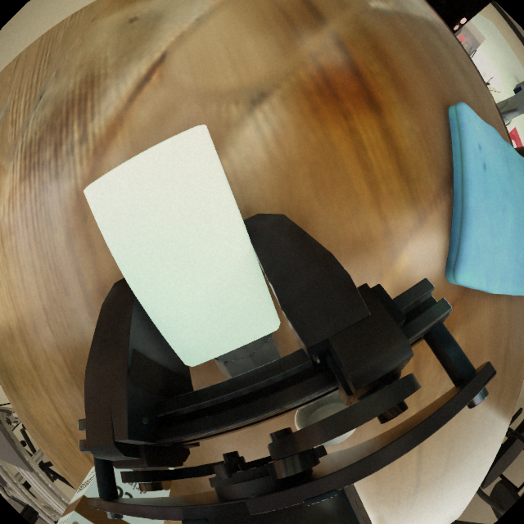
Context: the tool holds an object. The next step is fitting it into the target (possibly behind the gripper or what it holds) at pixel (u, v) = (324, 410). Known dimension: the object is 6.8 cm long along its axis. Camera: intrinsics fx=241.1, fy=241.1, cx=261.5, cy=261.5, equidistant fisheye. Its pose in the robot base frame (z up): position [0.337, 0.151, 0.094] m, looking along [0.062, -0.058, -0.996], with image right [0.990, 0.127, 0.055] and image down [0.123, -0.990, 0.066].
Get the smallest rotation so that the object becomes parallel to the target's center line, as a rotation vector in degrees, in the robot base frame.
[0, 0, 0]

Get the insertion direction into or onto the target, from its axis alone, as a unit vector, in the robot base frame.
[0.52, -0.85, -0.06]

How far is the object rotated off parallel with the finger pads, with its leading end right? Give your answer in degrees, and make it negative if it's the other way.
-0.5

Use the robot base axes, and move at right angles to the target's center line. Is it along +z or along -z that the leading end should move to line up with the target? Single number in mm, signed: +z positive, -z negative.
-3.1

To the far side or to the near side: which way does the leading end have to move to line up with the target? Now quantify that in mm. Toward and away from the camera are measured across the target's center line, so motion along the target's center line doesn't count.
1.6 mm to the far side

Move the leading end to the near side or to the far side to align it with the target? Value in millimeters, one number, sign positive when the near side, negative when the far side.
-1.6

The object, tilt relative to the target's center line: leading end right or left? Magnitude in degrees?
0.2° right

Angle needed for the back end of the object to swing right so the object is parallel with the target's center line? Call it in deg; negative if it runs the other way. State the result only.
0.2

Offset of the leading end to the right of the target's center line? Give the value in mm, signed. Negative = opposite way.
-14.7
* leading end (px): (252, 358)
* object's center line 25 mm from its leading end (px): (217, 293)
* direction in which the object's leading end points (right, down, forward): [0.41, 0.90, 0.15]
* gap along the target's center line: 40.1 mm
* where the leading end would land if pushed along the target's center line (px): (294, 429)
